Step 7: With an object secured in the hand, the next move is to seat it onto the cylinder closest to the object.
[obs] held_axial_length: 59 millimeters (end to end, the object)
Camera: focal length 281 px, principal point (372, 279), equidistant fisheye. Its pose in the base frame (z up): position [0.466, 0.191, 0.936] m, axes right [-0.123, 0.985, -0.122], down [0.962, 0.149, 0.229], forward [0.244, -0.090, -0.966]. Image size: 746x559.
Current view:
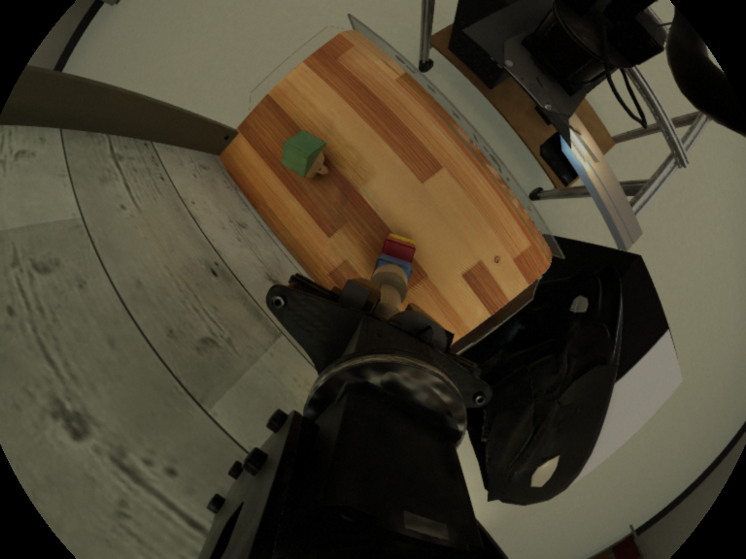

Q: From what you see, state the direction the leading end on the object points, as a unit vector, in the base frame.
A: [0.10, -0.07, -0.99]
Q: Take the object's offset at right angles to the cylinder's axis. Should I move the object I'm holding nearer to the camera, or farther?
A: I should move it nearer.
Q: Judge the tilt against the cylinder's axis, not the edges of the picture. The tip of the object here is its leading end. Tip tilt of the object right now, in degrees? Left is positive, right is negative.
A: +3°
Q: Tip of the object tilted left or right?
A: Left
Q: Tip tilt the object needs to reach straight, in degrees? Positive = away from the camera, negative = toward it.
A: -6°
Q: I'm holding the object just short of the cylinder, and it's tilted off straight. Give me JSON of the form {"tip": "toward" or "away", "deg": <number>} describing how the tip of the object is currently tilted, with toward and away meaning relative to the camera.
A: {"tip": "away", "deg": 6}
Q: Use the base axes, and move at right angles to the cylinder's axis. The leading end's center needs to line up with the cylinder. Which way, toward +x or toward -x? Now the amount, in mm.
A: -x, 7.0 mm
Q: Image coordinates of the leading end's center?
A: (383, 300)
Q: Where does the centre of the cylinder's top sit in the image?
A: (386, 290)
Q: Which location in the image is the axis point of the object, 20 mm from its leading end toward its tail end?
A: (383, 307)
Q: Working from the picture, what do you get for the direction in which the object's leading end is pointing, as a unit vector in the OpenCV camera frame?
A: [0.04, -0.14, 0.99]
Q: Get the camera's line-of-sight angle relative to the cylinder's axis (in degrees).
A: 16°
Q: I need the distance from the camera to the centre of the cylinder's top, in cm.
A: 20.3 cm
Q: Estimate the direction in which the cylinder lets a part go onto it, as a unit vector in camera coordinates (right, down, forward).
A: [0.12, -0.23, 0.97]
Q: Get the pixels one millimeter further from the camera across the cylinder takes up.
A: 1.3
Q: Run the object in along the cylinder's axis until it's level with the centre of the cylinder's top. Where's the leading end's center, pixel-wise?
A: (384, 299)
